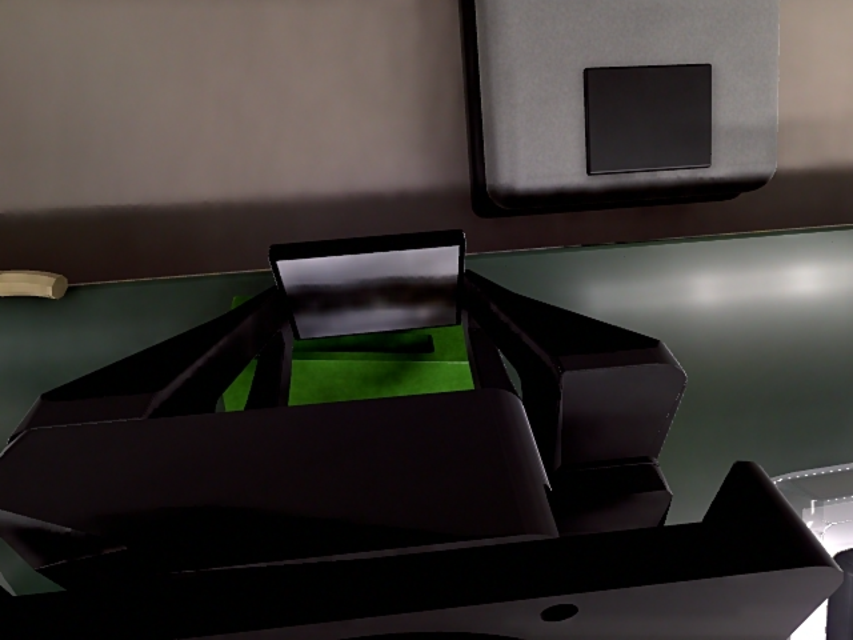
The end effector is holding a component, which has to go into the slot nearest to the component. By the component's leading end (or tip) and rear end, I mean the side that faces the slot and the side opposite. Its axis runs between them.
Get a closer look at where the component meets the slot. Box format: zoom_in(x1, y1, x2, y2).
zoom_in(150, 40, 620, 510)
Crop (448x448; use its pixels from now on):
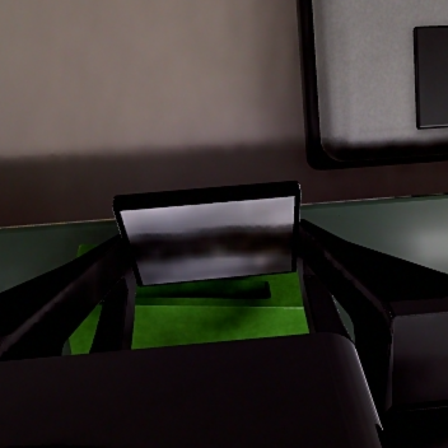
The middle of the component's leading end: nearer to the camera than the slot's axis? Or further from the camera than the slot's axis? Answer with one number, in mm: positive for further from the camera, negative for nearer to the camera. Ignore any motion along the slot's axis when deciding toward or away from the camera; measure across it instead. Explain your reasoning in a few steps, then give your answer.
Leading end at (217, 274), slot at (188, 288)
Gap along the axis ≈ 5.0 mm
Pushed straight in, it lands at (216, 285)
Its miss has a component of 4.3 px further from the camera
Scale that way ≈ 2.11 px/mm
Offset = 4.3 / 2.11 = 2.0 mm
=> 2.0
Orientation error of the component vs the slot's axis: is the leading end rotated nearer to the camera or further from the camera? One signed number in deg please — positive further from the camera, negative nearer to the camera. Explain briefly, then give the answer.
If it were straight, the component would be seen about 48° from end-on
It's seen about 42° from end-on
Its rear end leans 48 - 42 = 6° nearer to the camera, so its leading end points further from the camera
=> 6
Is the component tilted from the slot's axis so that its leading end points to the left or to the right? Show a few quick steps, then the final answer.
Leading end at (217, 274)
30 mm back along its center line: (208, 202)
If it were straight, that would be at (225, 195)
The difference has a component of 16.2 px to the left
At about 3.6 px/mm, that's 16.2 / 3.6 = 4.5 mm
Its rear end leans asin(4.5 / 30) = 9° that way, so its leading end points to the right
=> Right
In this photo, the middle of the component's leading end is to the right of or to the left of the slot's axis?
Right
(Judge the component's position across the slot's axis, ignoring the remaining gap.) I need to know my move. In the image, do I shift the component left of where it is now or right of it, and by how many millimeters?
Left of it, 9.2 mm
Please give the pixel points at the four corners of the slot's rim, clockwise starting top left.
(103, 277), (268, 280), (271, 299), (99, 296)
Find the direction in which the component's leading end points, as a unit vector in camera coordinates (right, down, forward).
[0.02, 0.67, 0.74]
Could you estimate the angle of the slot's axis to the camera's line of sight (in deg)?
46 degrees
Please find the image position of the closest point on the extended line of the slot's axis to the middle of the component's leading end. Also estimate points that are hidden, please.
(188, 277)
